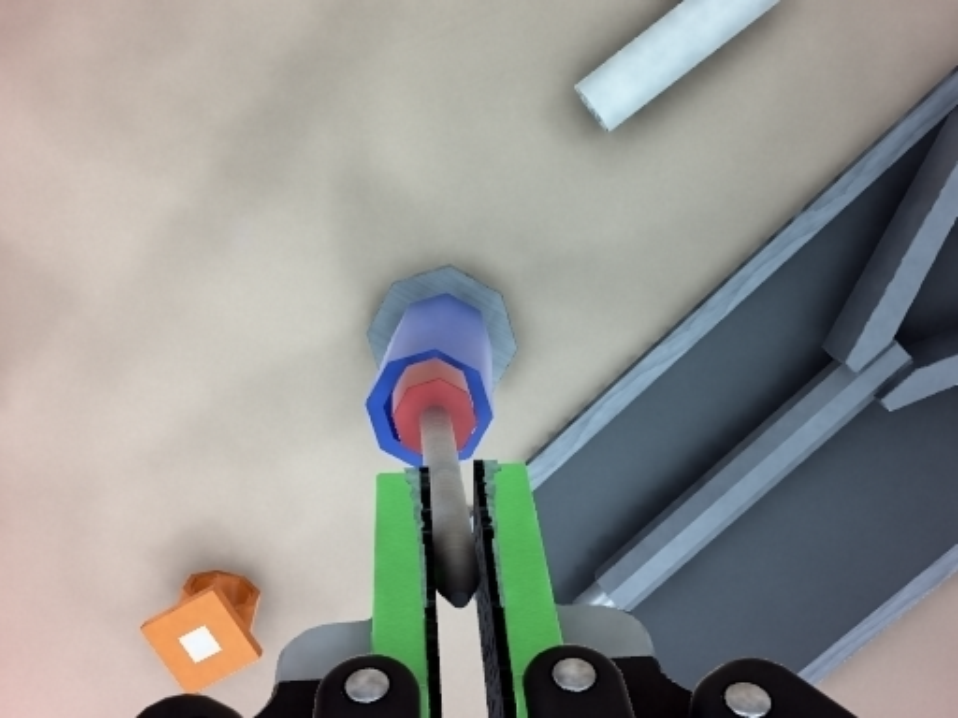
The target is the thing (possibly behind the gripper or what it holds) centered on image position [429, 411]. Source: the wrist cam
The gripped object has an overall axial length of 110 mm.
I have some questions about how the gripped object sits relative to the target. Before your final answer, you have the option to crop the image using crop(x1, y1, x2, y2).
crop(320, 270, 590, 540)
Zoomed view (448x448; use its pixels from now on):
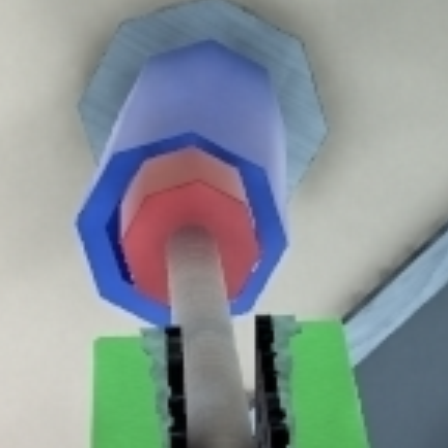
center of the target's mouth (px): [181, 234]
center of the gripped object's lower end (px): [186, 208]
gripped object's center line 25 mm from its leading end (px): [193, 257]
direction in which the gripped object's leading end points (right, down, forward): [-0.08, -0.22, 0.97]
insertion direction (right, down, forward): [0.01, -0.24, 0.97]
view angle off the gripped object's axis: 15.2°
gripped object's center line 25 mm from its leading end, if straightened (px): [176, 260]
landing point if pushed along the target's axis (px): [187, 201]

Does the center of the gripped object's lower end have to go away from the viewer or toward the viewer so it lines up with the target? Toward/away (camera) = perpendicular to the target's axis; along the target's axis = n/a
away

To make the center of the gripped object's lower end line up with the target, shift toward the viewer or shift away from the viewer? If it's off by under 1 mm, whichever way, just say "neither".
away

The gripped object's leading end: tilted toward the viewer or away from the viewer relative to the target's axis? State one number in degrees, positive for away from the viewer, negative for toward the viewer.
1.9

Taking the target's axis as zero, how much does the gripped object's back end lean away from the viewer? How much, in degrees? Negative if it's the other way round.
-1.9

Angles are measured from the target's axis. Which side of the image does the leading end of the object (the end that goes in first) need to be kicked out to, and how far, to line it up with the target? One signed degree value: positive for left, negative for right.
-4.7°

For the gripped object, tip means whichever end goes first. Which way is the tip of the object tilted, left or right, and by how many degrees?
Left, 4.7 degrees
